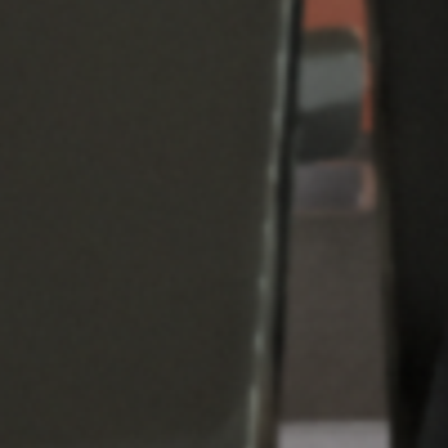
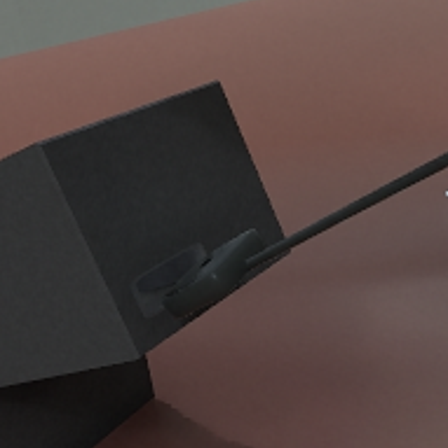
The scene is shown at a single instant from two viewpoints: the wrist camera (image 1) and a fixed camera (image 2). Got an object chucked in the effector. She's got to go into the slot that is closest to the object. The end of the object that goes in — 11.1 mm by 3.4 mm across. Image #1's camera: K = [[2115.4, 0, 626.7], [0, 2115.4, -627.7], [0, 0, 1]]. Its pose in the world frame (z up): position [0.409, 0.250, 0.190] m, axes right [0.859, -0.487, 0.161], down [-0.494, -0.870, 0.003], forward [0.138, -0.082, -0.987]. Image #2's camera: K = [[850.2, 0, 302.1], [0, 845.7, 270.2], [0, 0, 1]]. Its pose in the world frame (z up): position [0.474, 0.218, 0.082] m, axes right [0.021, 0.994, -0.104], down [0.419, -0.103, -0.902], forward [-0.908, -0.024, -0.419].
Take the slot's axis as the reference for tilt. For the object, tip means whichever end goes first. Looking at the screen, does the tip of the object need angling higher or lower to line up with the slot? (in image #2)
Higher
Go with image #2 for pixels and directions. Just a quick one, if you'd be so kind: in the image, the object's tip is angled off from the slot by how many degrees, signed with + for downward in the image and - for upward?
+9.1°
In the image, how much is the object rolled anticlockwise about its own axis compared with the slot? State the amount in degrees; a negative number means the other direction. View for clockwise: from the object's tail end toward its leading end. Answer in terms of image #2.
10.1
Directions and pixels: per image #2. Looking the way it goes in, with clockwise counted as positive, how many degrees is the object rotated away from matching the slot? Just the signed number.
-10.1
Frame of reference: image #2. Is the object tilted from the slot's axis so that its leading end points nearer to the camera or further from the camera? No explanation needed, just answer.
Further
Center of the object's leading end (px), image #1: [280, 154]
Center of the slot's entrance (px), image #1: [274, 187]
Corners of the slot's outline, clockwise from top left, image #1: [188, 166], [363, 164], [362, 209], [183, 212]
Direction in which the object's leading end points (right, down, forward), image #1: [-0.14, 0.86, 0.49]
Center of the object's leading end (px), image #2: [186, 289]
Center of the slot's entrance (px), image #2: [174, 278]
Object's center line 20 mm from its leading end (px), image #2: [296, 230]
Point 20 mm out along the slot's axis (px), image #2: [301, 244]
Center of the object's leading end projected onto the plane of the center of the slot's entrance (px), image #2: [178, 291]
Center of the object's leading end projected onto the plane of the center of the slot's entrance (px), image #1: [280, 171]
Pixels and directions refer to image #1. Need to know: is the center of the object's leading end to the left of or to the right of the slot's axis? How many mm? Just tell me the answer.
Right, 0.3 mm
